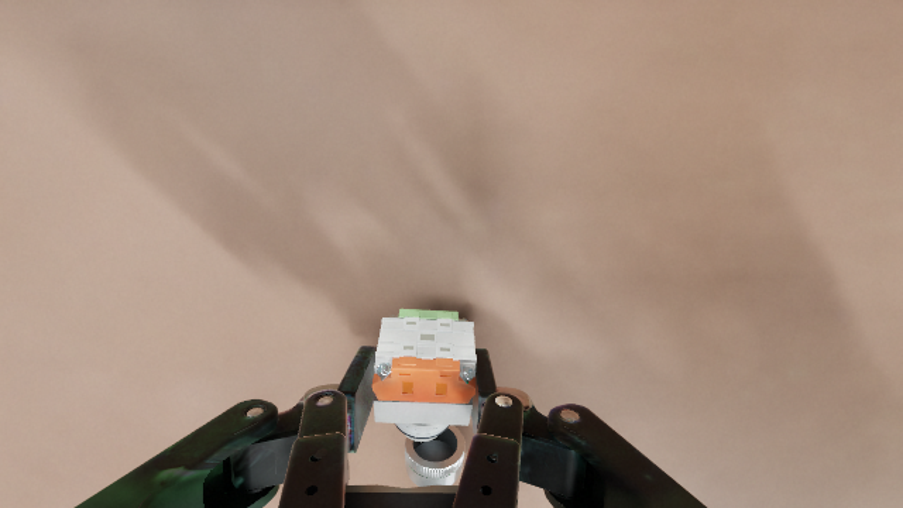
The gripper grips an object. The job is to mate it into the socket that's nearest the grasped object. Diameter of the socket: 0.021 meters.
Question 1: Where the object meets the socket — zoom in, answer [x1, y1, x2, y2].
[250, 198, 560, 508]
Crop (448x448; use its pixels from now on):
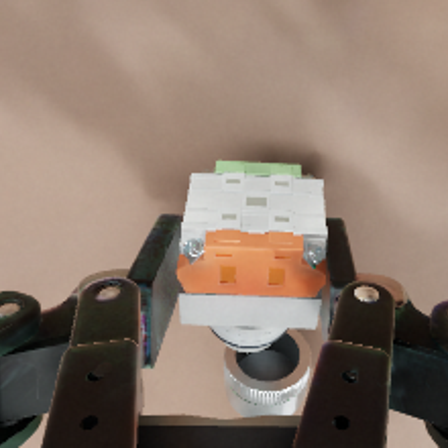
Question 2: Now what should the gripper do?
Tilt the object's rear end 15° away from the viewer, pivoting on its leading end. Move the object 6.6 mm to the right and 2.2 mm away from the viewer. Then slide it straight in.
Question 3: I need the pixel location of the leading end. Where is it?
(248, 320)
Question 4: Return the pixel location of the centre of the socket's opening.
(267, 353)
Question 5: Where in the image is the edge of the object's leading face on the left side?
(215, 318)
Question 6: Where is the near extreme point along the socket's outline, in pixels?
(266, 382)
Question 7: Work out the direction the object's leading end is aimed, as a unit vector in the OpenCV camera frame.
[-0.08, 0.81, 0.59]
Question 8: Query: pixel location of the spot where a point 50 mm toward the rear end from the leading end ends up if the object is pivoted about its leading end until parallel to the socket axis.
(254, 182)
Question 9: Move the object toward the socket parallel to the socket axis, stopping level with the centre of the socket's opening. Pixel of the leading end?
(247, 358)
